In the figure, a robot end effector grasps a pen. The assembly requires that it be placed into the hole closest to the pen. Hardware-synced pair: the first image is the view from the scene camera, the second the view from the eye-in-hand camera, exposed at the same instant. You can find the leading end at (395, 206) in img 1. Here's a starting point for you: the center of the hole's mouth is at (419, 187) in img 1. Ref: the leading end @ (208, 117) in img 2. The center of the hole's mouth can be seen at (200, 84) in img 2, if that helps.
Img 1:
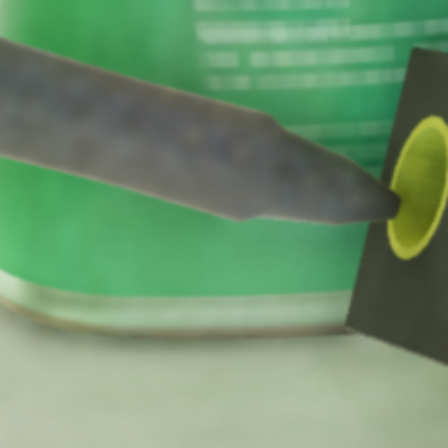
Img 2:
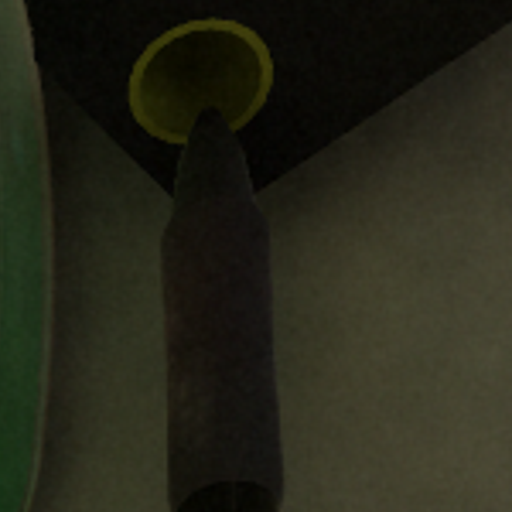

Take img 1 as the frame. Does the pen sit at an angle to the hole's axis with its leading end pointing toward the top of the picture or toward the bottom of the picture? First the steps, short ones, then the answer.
Leading end at (395, 206)
30 mm back along its center line: (119, 130)
If it were straight, that would be at (115, 141)
The difference has a component of 11.0 px toward the top of the picture
At about 10.37 px/mm, that's 11.0 / 10.37 = 1.1 mm
Its back end leans asin(1.1 / 30) = 2° that way, so its leading end points toward the bottom of the picture
Final answer: down

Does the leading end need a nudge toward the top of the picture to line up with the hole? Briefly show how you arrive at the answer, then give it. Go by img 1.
Leading end at (395, 206), hole at (419, 187)
Gap along the axis ≈ 1.8 mm
Pushed straight in, it lands at (410, 210)
Its miss has a component of 24.5 px toward the bottom of the picture
Scale that way ≈ 10.07 px/mm
Offset = 24.5 / 10.07 = 2.4 mm
Final answer: yes

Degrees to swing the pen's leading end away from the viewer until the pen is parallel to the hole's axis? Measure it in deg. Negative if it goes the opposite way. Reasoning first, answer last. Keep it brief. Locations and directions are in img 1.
Leading end at (395, 206)
30 mm back along its center line: (119, 130)
If it were straight, that would be at (115, 141)
The difference has a component of 1.0 px toward the viewer
At about 3.33 px/mm, that's 1.0 / 3.33 = 0.3 mm
Its back end leans asin(0.3 / 30) = 1° that way, so its leading end points away from the viewer
Final answer: -1
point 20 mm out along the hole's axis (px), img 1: (235, 143)
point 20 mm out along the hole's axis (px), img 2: (209, 250)
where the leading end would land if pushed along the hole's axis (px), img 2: (208, 103)
